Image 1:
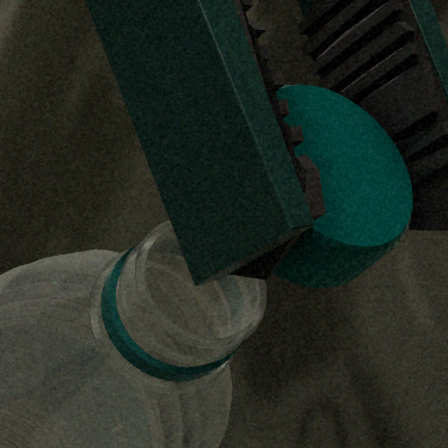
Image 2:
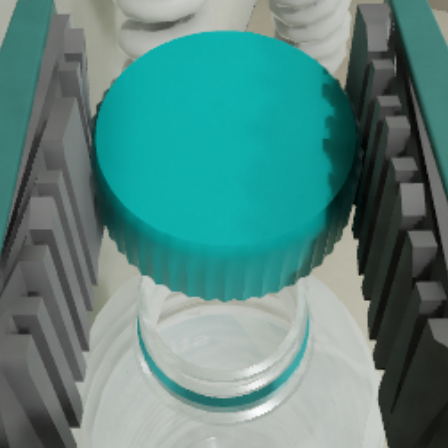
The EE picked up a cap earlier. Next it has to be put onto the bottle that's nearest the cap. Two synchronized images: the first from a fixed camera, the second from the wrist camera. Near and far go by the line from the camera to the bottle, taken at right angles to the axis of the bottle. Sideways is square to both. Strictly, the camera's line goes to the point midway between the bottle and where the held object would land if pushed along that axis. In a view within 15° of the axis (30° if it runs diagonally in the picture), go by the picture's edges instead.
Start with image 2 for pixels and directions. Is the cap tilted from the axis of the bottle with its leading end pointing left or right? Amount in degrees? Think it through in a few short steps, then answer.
Leading end at (225, 181)
10 mm back along its center line: (225, 137)
If it were straight, that would be at (224, 137)
The difference has a component of 0.3 px right
At about 8.71 px/mm, that's 0.3 / 8.71 = 0.0 mm
Its tail end leans asin(0.0 / 10) = 0° that way
Answer: 0 deg

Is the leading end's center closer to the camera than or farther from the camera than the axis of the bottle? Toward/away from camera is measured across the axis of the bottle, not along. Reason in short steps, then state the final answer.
Image 2: leading end at (225, 181), bottle at (222, 292)
Image 1: leading end at (297, 199), bottle at (206, 278)
Let g be the gap along the axis, d the offset away from image 2's camera, and s the offset to the right in image 2
s ≈ 0.5 mm
In image 2 it looks 13.8 mm out along the axis: 0.36 g + 0.93 d - 0.01 s = 13.8
In image 1 it looks 19.4 mm out along the axis: 0.61 g - 0.36 d - 0.71 s = 19.4
Solving: g = 33.5 mm, d = 1.9 mm
Answer: Farther

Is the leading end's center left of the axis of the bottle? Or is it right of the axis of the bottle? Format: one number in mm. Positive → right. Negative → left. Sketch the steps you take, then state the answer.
Leading end at (225, 181), bottle at (222, 292)
Gap along the axis ≈ 33.3 mm
Pushed straight on, it lands at (225, 282)
Its miss has a component of 3.3 px right
Scale that way ≈ 6.19 px/mm
Offset = 3.3 / 6.19 = 0.5 mm
Answer: 0.5
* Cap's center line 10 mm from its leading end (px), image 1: (331, 168)
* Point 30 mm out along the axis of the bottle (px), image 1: (285, 200)
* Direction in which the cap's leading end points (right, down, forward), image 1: [-0.57, 0.51, 0.64]
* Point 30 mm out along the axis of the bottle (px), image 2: (221, 205)
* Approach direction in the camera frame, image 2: [0.02, 0.57, 0.82]
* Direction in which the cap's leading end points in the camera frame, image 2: [0.02, 0.57, 0.82]
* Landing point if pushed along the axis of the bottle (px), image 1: (207, 286)
